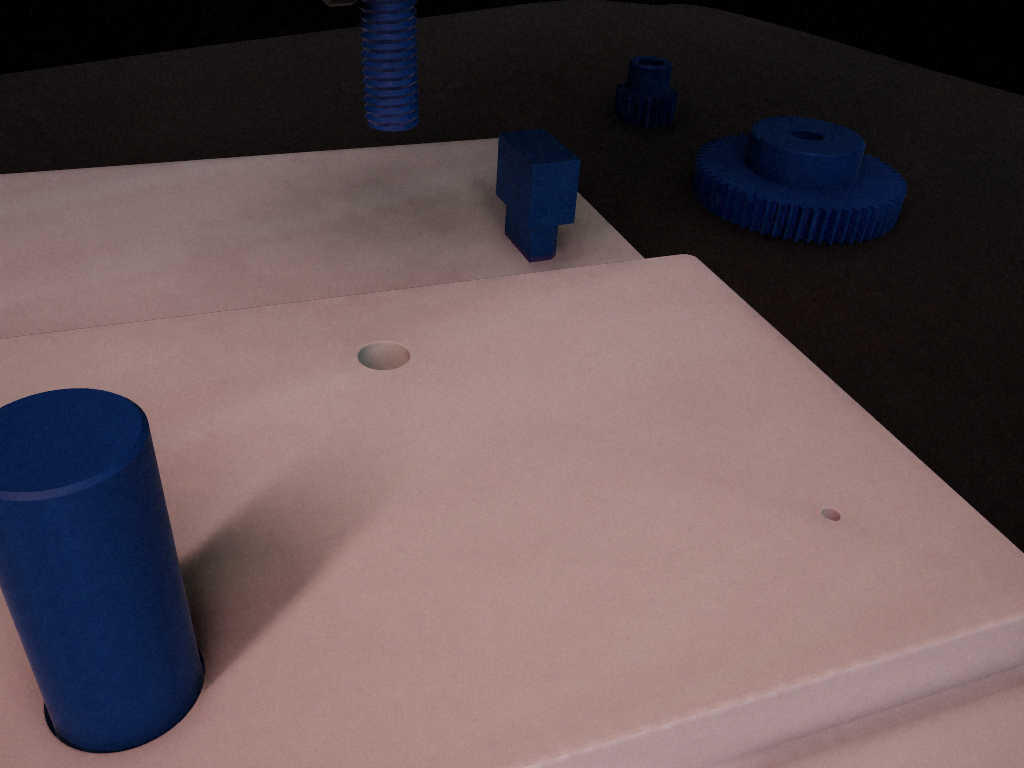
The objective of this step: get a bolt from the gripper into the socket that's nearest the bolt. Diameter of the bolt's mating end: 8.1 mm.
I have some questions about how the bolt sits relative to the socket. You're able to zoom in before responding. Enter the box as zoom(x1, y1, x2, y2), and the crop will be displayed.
zoom(80, 0, 610, 530)
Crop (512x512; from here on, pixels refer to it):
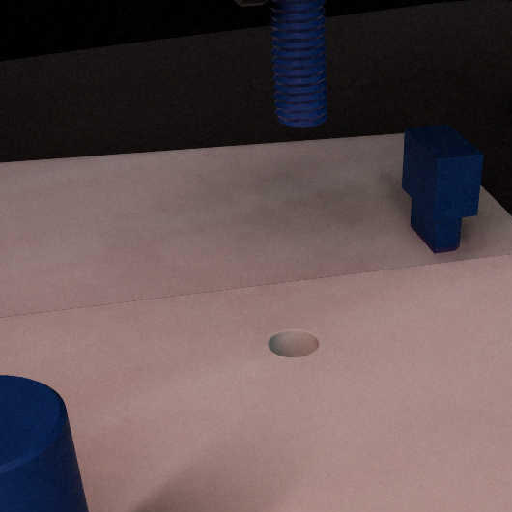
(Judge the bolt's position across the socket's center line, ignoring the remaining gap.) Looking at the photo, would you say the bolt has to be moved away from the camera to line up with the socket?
Yes
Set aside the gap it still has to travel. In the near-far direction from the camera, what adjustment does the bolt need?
Move it farther from the camera.
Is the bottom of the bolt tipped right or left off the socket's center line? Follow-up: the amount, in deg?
Right, 1 degree
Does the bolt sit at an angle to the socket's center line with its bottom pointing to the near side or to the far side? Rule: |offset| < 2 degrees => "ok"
ok
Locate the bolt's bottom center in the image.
(301, 117)
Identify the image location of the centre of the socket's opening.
(293, 342)
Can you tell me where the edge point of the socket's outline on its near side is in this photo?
(293, 356)
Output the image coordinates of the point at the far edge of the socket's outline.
(293, 329)
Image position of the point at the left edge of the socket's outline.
(268, 343)
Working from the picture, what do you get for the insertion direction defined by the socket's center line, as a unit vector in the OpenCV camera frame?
[-0.06, 0.82, 0.57]
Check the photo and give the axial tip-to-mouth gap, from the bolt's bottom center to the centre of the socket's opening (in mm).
42.4 mm
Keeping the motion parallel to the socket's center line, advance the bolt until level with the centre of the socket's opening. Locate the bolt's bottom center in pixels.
(306, 346)
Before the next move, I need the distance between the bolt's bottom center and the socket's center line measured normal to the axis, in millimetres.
2.6 mm
